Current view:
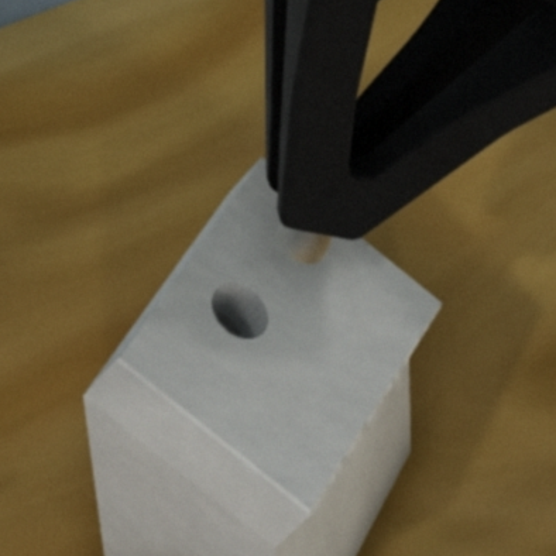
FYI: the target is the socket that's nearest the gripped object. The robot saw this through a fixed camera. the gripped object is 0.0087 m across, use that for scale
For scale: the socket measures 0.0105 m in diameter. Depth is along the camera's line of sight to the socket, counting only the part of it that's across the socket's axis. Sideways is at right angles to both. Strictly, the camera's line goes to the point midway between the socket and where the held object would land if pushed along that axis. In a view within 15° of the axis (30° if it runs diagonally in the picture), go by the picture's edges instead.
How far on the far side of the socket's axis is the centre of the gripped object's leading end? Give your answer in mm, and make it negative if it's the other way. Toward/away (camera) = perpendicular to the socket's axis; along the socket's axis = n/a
7.6
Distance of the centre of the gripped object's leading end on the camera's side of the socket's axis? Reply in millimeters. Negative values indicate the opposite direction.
-7.6
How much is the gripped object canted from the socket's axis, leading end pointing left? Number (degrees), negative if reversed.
-12
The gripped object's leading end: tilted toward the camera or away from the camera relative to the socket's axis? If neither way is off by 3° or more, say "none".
toward
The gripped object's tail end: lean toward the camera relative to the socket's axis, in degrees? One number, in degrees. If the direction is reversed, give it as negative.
-9
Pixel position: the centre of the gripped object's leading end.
(299, 244)
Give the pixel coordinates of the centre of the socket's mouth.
(240, 310)
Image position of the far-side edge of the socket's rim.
(256, 294)
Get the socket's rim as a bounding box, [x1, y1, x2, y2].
[211, 283, 268, 338]
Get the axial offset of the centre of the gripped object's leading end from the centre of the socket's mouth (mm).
13.1 mm
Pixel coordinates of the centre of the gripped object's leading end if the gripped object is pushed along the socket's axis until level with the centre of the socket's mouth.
(261, 284)
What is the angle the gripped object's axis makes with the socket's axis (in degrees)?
15°
